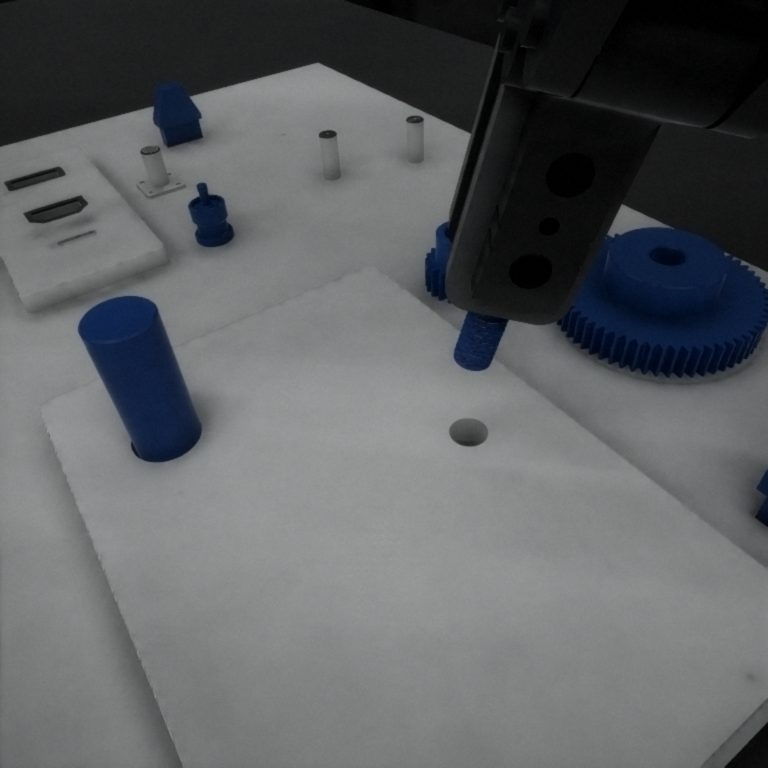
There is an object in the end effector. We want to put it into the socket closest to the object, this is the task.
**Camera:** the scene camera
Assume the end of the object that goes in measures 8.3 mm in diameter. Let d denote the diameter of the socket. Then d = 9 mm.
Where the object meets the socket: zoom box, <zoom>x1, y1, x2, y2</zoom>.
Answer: <zoom>330, 270, 540, 480</zoom>
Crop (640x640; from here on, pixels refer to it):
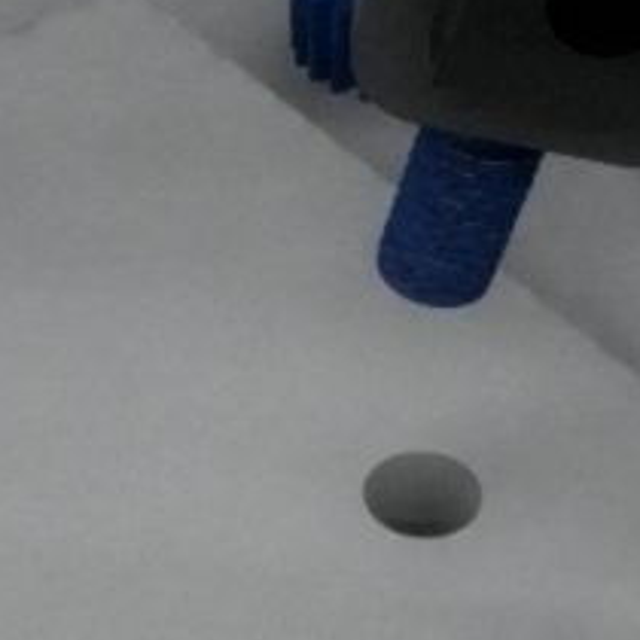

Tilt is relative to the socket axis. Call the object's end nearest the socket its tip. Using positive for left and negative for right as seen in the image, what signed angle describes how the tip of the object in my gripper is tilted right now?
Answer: 12.5°

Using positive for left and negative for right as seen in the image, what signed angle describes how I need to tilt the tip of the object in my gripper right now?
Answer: -12.5°

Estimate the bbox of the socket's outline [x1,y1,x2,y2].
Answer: [364, 450, 481, 535]

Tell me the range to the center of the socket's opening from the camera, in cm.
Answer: 15.4 cm

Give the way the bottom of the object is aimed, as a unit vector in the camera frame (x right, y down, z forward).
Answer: [-0.16, 0.71, 0.69]

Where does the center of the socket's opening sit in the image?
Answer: [422, 492]

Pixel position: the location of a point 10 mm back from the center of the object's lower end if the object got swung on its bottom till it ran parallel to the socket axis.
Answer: [438, 155]

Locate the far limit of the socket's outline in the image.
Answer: [425, 450]

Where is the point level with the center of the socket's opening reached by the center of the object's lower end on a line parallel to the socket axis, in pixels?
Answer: [420, 492]

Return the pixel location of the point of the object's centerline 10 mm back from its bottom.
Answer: [471, 158]

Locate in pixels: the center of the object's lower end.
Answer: [432, 269]
